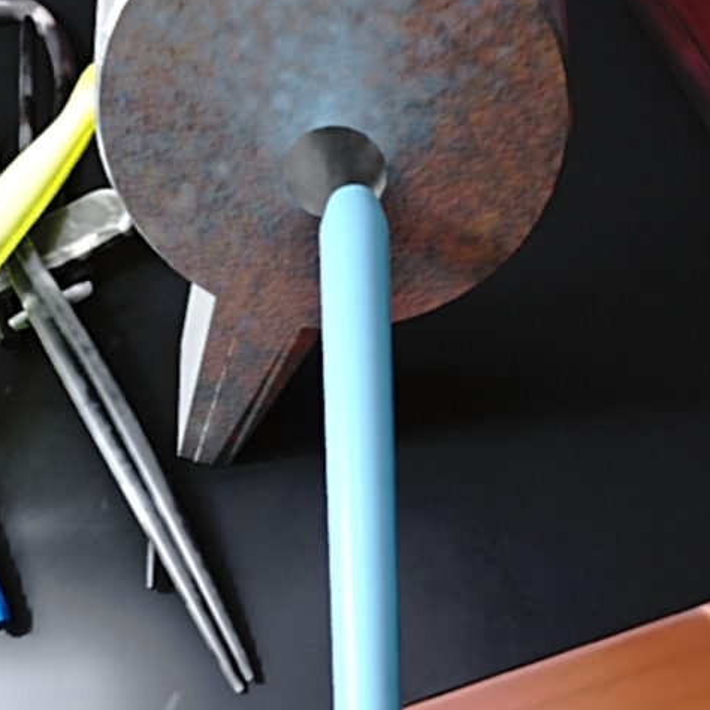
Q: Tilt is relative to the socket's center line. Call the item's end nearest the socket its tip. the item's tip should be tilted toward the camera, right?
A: no

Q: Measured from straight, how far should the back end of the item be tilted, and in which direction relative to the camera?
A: 4°, toward the camera

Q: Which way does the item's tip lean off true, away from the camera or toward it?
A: Toward

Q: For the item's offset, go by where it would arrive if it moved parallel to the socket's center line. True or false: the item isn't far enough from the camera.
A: False

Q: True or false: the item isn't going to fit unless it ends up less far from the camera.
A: True

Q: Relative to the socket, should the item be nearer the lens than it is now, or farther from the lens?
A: Nearer

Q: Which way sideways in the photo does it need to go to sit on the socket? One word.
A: left

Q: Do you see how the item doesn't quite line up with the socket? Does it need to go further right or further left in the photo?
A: It needs to go further left.
